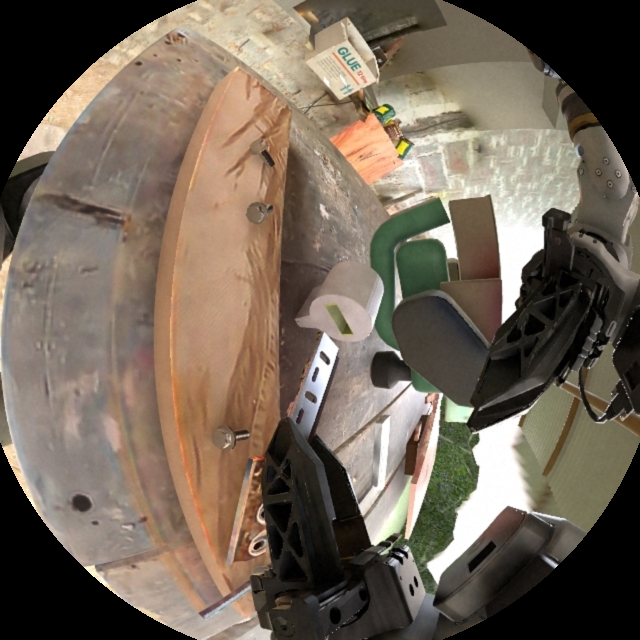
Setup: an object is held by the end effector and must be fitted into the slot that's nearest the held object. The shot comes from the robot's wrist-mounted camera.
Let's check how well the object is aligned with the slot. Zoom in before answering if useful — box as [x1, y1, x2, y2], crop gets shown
[250, 280, 430, 460]
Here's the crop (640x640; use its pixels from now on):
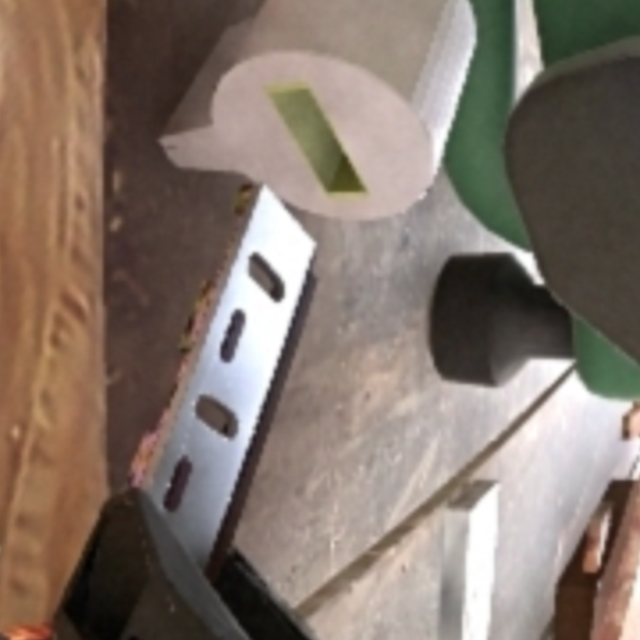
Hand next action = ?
Swing the object's back end 4.8° left and 4.9° toward the camera, pivoting on its leading end. Then push it straight in.
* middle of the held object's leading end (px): (285, 221)
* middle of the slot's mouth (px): (319, 143)
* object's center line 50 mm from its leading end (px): (189, 491)
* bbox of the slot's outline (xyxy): [268, 88, 366, 192]
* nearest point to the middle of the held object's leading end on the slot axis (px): (283, 222)
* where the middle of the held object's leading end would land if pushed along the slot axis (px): (321, 143)
